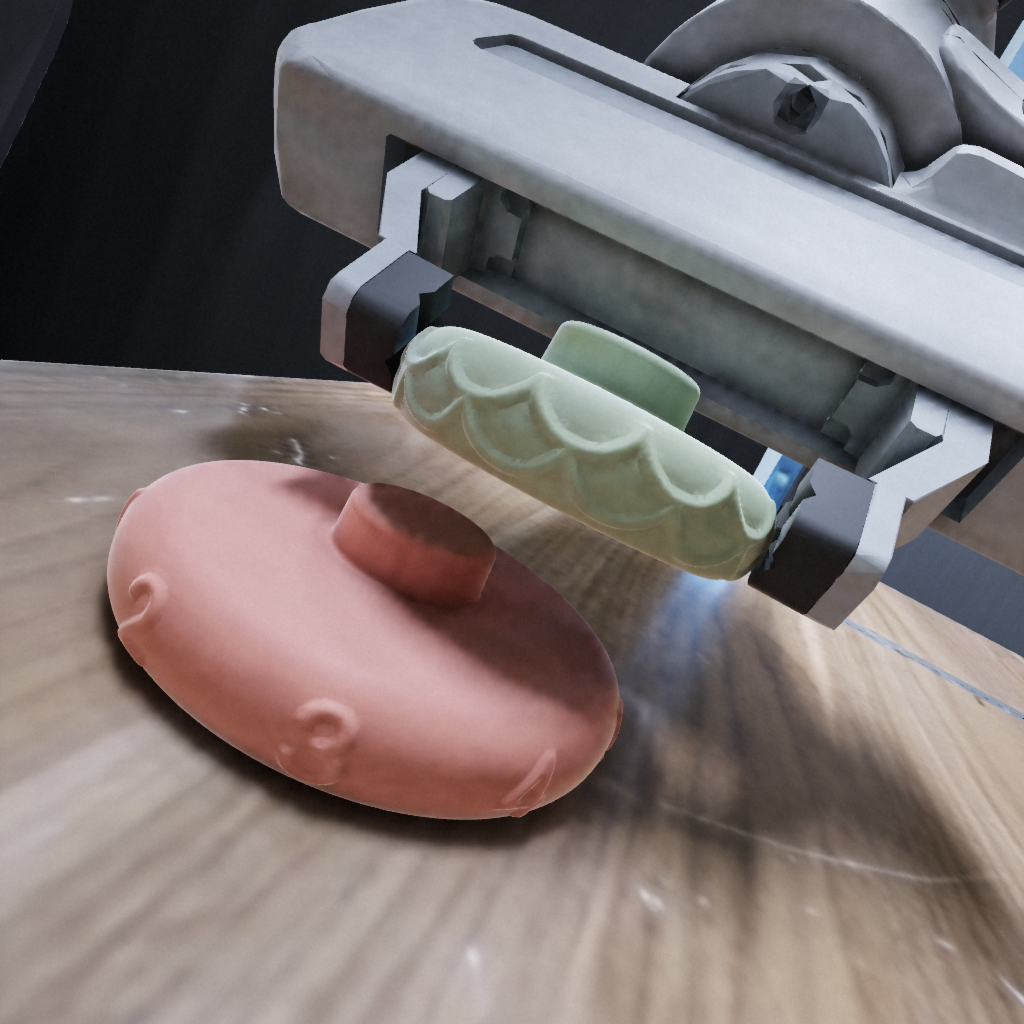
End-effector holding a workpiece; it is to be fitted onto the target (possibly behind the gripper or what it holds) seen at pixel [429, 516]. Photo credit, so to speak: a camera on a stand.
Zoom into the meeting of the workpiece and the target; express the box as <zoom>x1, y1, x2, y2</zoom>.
<zoom>190, 240, 730, 780</zoom>
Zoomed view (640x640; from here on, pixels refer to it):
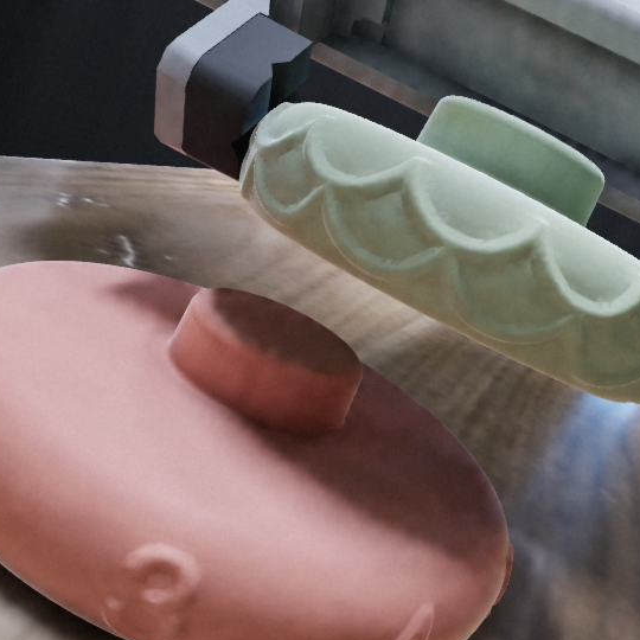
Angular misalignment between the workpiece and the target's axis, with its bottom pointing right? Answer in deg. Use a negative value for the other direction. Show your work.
Bottom at [436, 305]
20 mm back along its center line: [502, 179]
If it were straight, that would be at [501, 179]
The difference has a component of 2.3 px right
At about 7.2 px/mm, that's 2.3 / 7.2 = 0.3 mm
Its tail end leans asin(0.3 / 20) = 1° that way, so its bottom points left
So: -1
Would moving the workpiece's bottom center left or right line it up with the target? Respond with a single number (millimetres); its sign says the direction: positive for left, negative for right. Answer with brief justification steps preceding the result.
Bottom at [436, 305], target at [283, 328]
Gap along the axis ≈ 11.1 mm
Pushed straight on, it lands at [401, 372]
Its miss has a component of 125.9 px right
Scale that way ≈ 7.06 px/mm
Offset = 125.9 / 7.06 = 17.8 mm
So: 17.8
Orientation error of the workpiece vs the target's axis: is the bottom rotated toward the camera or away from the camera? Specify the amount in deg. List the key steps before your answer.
If it were straight, the workpiece would be seen about 78° from end-on
It's seen about 87° from end-on
Its tail end leans 87 - 78 = 9° away from the camera, so its bottom points toward the camera
So: toward, 9°
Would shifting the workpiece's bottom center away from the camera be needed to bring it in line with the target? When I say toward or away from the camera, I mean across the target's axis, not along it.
no
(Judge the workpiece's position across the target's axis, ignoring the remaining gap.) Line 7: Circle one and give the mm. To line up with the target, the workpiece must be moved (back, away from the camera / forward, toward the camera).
Forward, toward the camera, 6.4 mm
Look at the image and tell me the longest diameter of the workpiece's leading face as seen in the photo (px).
442 px
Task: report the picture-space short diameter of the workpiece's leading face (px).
26 px
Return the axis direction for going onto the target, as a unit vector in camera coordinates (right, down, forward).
[-0.44, 0.87, 0.24]
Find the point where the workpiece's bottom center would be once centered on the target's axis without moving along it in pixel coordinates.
[316, 257]
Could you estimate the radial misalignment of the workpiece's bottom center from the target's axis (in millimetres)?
18.9 mm
